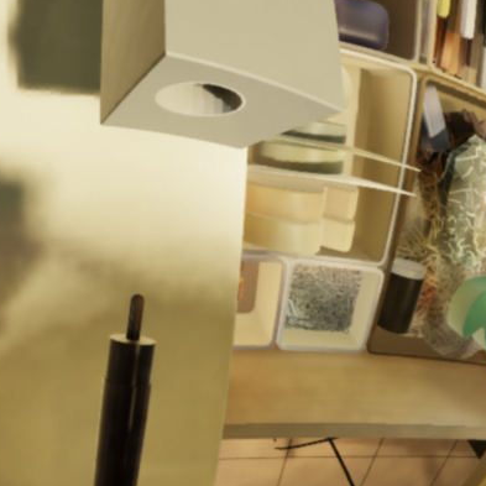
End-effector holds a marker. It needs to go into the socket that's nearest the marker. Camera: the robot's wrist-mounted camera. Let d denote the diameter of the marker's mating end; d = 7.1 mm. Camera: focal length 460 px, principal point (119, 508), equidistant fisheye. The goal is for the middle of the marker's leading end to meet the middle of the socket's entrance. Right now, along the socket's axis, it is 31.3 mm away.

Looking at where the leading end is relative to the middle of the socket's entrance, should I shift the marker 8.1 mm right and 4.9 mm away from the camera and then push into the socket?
No. Swing the marker's tail end 6° right and 6° towards the camera, pivoting on its leading end. Then make that move, and guide it straight in.
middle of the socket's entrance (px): (200, 100)
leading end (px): (138, 293)
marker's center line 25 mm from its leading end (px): (117, 458)
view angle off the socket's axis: 65°
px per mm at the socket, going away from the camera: 2.6
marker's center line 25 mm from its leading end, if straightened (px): (134, 466)
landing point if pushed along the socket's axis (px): (141, 85)
